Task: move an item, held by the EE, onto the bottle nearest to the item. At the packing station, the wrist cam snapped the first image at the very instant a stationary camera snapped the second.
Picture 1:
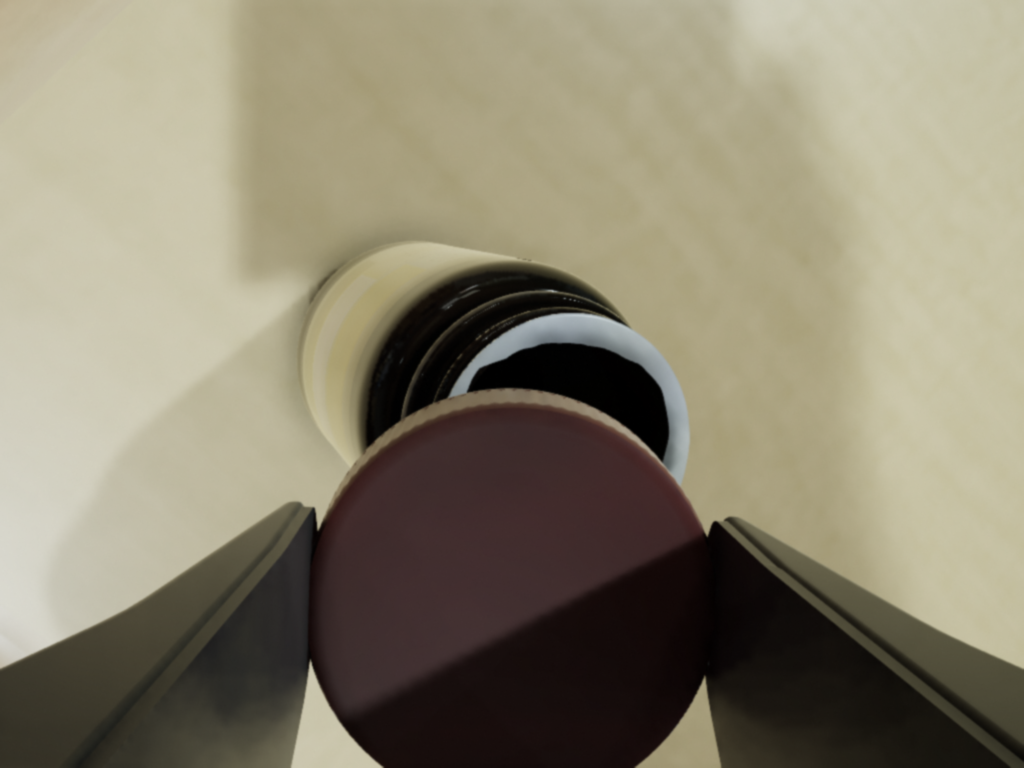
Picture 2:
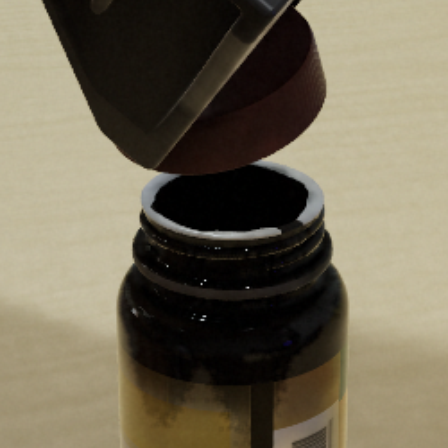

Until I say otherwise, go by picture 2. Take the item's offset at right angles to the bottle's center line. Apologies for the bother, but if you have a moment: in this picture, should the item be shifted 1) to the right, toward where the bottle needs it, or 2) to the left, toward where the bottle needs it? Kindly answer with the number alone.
1
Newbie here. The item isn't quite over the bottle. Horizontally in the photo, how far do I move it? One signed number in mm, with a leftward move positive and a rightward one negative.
-3 mm
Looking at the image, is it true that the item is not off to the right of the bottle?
Yes
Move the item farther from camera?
Yes
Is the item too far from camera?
No
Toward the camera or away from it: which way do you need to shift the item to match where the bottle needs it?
Away
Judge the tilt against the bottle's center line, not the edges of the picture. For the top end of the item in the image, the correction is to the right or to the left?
right
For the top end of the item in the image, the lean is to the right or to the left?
left
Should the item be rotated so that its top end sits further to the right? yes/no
yes
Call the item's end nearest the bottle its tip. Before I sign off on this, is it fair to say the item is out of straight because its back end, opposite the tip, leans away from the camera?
No
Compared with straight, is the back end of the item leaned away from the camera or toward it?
Toward the camera
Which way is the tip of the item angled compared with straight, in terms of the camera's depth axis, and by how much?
Away from the camera, 12°
